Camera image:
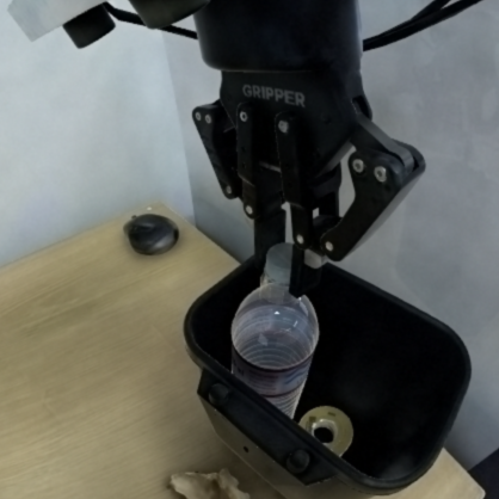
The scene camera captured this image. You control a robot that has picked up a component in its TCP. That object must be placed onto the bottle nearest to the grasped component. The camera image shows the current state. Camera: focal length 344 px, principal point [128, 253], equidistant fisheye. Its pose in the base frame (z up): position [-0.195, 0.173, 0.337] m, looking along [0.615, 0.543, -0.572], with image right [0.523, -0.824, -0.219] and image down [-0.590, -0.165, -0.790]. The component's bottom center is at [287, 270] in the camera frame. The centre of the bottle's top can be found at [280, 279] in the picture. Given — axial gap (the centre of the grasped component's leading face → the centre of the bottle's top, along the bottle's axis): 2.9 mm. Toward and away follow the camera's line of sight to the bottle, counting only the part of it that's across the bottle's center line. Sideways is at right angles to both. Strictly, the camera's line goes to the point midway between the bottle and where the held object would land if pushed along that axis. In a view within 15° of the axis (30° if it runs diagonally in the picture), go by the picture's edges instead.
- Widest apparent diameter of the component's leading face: 46 px
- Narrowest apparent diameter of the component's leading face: 31 px
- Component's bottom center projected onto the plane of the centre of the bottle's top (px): [286, 274]
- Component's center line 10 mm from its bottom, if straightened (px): [288, 258]
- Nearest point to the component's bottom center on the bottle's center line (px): [280, 275]

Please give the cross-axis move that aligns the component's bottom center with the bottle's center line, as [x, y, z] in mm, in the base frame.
[-5.7, 2.8, 0.0]

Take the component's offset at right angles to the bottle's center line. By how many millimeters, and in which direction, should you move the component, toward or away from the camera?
5.2 mm toward the camera

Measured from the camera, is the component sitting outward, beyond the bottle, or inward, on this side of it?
Outward

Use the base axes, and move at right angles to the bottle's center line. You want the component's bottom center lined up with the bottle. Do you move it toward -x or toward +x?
-x

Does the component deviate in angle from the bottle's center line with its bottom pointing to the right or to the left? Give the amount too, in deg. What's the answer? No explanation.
0 deg

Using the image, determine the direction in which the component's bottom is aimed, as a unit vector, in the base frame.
[-0.01, 0.00, -1.00]

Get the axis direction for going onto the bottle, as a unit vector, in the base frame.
[0.00, 0.00, -1.00]

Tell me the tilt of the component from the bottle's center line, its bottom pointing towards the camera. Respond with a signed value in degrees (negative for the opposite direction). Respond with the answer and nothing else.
0
